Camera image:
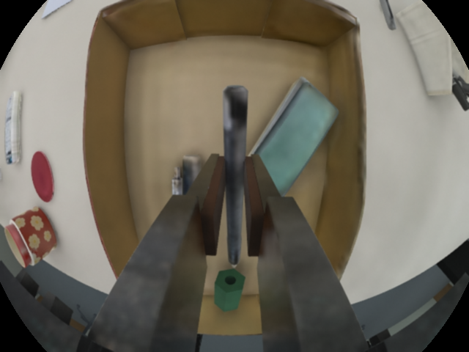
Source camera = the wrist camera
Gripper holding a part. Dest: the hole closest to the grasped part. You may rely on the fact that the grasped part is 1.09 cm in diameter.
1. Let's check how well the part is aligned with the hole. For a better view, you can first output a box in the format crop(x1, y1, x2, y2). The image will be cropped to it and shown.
crop(190, 220, 290, 320)
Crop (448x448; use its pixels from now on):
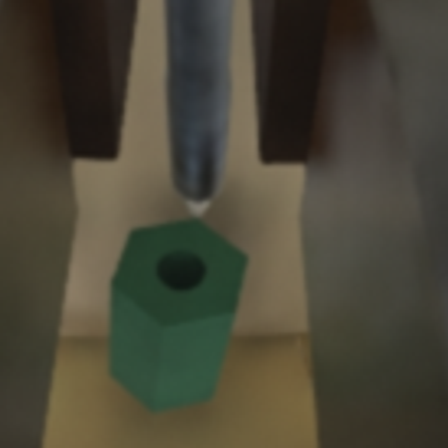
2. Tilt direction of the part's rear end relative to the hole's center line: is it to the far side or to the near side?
Near side
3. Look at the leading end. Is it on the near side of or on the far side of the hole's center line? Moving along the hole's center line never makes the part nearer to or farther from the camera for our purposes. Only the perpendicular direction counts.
Far side
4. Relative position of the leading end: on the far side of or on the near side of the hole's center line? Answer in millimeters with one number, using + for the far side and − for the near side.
3.8
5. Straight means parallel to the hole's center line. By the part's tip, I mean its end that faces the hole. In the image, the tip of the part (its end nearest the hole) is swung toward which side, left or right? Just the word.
right
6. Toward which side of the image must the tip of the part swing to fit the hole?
Left
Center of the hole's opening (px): (181, 270)
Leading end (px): (197, 215)
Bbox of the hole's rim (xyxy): [156, 250, 205, 290]
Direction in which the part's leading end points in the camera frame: [0.00, 0.78, 0.62]
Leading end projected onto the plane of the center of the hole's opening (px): (190, 258)
